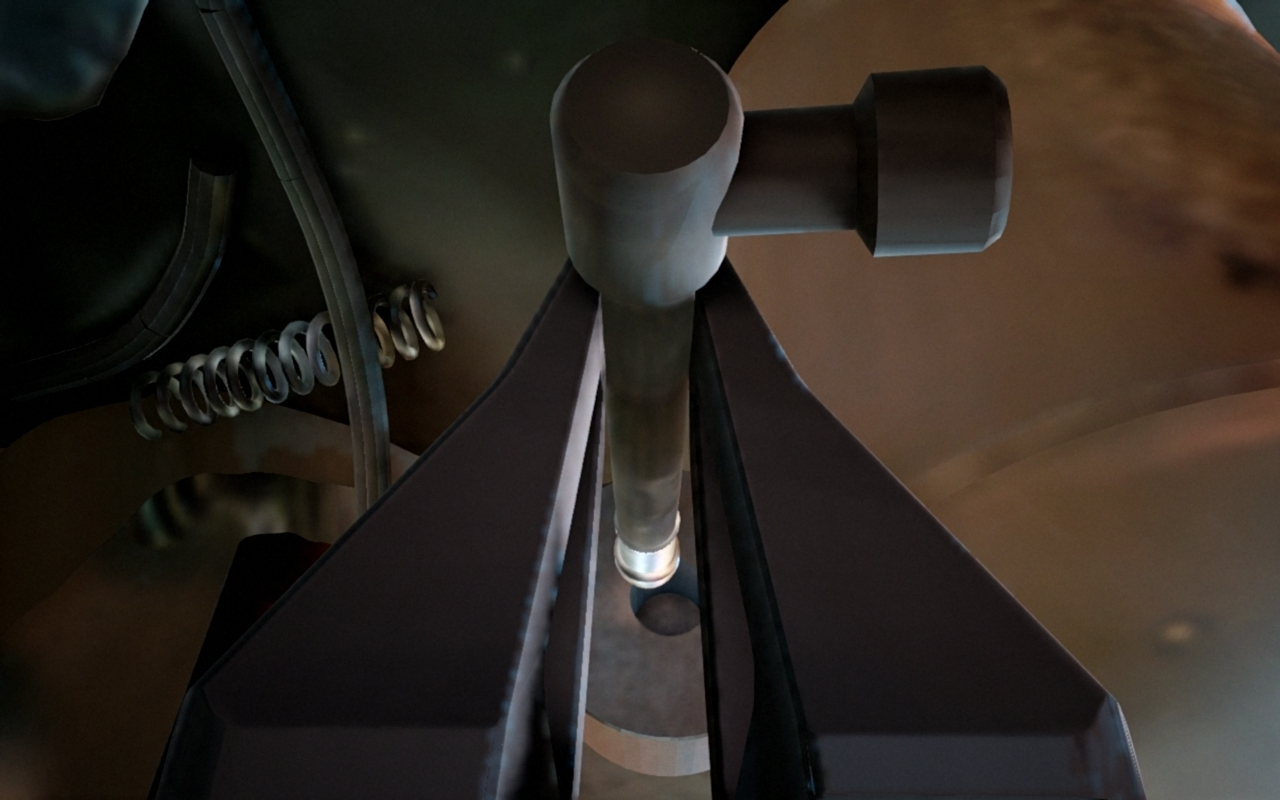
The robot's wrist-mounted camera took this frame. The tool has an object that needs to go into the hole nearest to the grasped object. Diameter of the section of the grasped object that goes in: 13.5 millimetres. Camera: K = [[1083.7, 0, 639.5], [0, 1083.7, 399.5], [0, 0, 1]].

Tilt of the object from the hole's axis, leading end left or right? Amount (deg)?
0.5 degrees left
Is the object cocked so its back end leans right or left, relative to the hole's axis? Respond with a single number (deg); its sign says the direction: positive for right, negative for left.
0.5
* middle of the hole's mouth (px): (669, 596)
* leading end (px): (646, 559)
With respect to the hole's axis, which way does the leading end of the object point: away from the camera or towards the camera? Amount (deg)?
5.8 degrees away
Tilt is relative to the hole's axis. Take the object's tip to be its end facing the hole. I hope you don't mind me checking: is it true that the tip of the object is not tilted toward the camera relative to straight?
Yes
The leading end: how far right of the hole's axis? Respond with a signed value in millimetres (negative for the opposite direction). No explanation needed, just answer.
-5
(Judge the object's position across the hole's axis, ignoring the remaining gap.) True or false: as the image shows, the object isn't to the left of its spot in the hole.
False
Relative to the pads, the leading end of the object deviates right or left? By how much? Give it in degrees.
0.5 degrees right
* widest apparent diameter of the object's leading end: 61 px
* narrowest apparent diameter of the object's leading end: 60 px
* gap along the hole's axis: 8 mm
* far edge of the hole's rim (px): (669, 557)
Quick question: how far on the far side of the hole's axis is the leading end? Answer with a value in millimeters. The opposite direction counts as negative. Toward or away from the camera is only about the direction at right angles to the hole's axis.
6
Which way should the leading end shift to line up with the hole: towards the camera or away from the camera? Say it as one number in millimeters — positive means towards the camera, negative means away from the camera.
6
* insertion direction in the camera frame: [0.01, 0.47, 0.88]
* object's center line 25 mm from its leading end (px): (646, 528)
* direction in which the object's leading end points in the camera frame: [0.01, 0.37, 0.93]
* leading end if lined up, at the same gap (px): (670, 585)
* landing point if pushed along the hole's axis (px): (647, 571)
